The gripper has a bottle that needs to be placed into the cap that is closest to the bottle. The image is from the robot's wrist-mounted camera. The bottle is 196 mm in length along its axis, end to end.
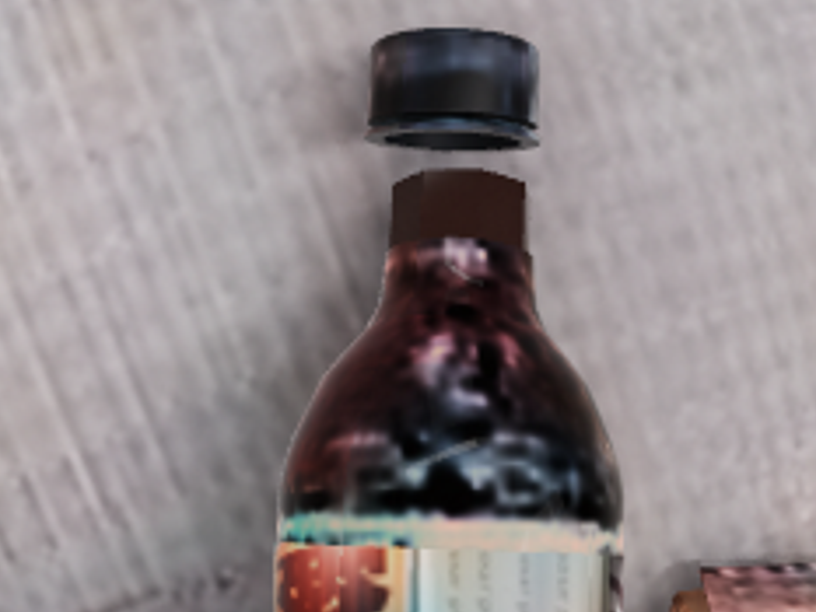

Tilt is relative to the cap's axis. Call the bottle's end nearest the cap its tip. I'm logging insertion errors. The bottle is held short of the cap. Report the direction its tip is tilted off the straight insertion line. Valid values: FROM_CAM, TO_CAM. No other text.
FROM_CAM
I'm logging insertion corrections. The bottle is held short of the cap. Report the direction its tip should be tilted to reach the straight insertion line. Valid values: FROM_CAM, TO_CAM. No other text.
TO_CAM
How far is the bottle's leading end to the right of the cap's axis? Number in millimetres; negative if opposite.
+2.1
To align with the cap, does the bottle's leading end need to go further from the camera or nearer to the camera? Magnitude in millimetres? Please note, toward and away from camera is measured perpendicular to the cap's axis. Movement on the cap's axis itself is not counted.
Hard to tell from this view: probably between 13.0 mm nearer and 6.0 mm further. I'd look again from closer, or from another side.
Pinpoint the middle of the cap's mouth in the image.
[452, 141]
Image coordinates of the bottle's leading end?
[462, 191]
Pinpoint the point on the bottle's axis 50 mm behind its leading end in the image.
[453, 464]
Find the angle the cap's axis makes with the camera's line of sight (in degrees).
82 degrees
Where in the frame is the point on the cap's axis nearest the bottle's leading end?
[450, 189]
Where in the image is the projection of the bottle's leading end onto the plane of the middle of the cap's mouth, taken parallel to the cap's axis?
[464, 144]
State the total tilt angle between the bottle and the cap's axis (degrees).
14 degrees
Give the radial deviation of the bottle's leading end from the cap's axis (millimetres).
4.0 mm
